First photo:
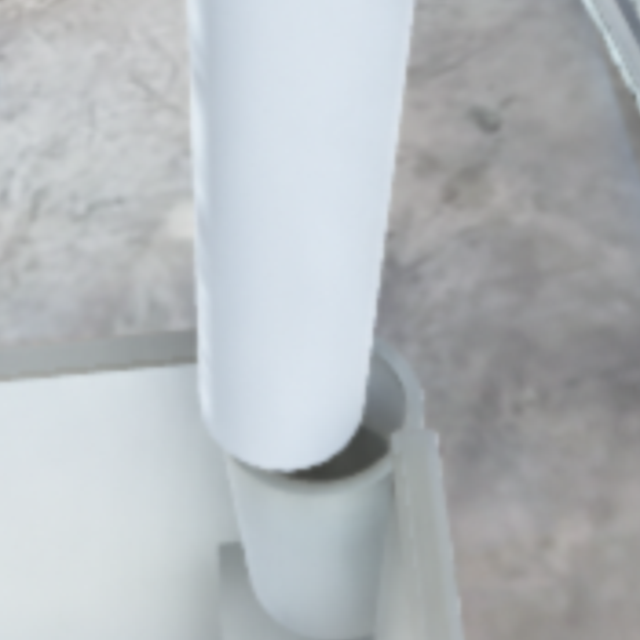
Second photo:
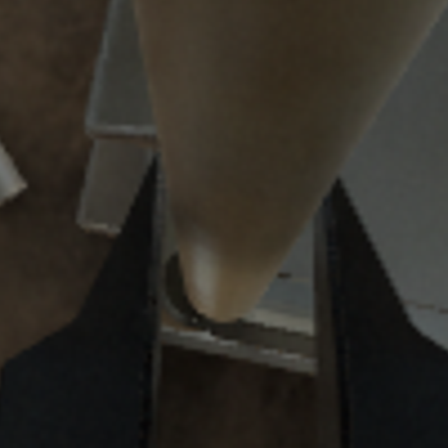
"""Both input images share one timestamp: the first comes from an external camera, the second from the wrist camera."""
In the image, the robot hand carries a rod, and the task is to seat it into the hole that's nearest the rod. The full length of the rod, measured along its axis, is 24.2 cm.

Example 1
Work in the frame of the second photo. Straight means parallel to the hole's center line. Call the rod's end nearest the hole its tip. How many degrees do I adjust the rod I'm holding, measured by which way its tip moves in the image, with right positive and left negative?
-5°

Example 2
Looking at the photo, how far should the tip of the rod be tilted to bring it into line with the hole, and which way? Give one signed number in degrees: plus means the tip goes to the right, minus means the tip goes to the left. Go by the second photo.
-5°

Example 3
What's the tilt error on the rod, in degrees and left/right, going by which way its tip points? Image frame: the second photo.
5° right

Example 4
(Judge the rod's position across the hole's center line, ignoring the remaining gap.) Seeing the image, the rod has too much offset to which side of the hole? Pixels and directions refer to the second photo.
The right

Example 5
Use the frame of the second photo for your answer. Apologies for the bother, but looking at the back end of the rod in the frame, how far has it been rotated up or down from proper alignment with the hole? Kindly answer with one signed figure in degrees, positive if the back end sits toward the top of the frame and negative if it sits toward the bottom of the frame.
+2°

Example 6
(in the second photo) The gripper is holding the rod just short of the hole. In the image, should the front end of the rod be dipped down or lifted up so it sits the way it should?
up
